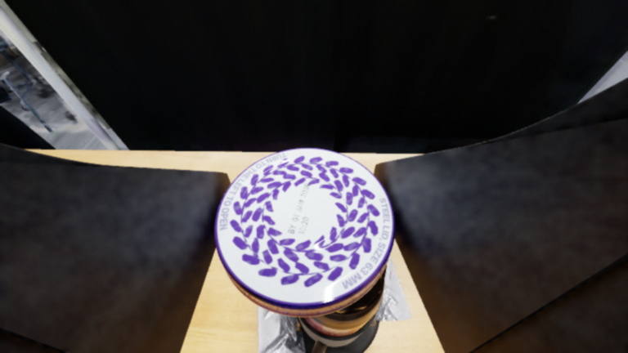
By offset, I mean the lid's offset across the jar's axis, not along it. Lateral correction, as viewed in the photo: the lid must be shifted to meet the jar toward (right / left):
Right
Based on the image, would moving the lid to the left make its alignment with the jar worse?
Yes
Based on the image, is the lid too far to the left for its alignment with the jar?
Yes
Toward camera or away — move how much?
14.4 mm away from the camera.
